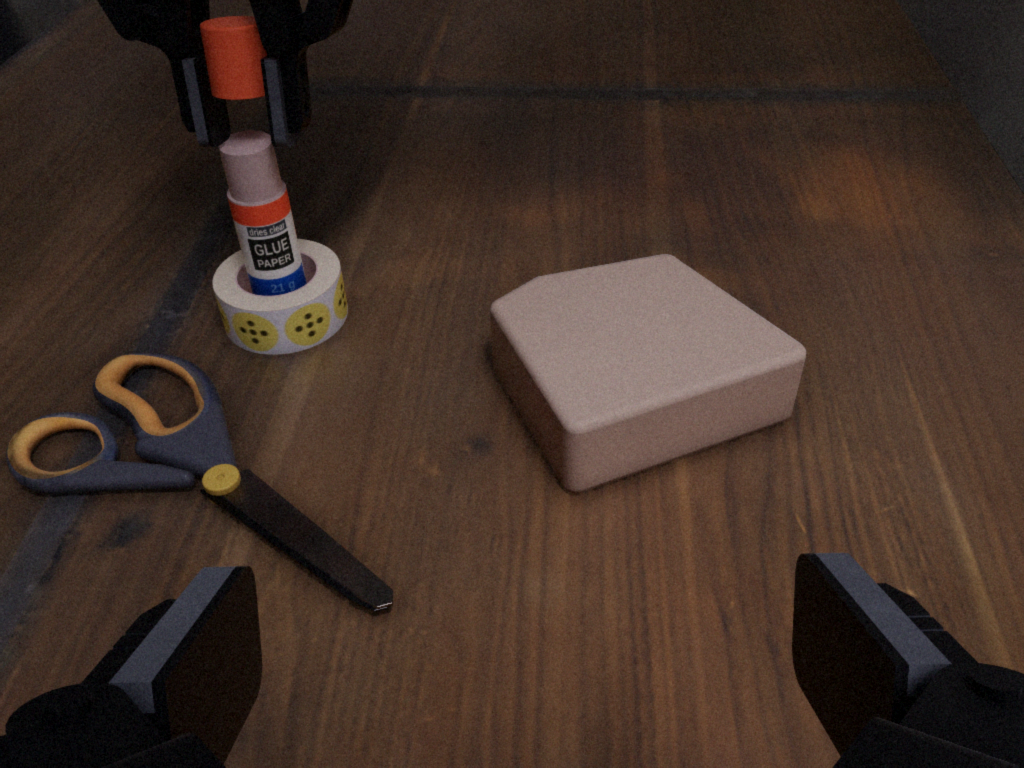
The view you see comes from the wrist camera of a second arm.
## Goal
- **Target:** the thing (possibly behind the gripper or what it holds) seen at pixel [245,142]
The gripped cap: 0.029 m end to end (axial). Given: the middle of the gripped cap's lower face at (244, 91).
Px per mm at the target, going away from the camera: 1.0
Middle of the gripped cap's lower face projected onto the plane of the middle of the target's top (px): (255, 140)
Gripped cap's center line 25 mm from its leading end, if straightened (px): (231, 33)
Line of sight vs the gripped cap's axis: 76.5°
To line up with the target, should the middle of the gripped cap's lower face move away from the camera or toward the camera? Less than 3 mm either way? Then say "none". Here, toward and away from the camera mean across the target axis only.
none
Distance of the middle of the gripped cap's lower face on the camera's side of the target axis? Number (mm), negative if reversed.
-0.2
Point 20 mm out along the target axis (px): (235, 99)
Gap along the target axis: 23.0 mm
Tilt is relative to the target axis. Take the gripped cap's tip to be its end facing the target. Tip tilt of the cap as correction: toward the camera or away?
As correction, the tip should be tilted 8.9° away from the camera.
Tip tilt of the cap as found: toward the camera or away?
As found, the tip is tilted 8.9° toward the camera.
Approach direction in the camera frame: [0.02, 0.75, 0.66]
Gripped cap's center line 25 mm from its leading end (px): (234, 30)
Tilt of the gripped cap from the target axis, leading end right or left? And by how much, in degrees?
Left, 3.4°
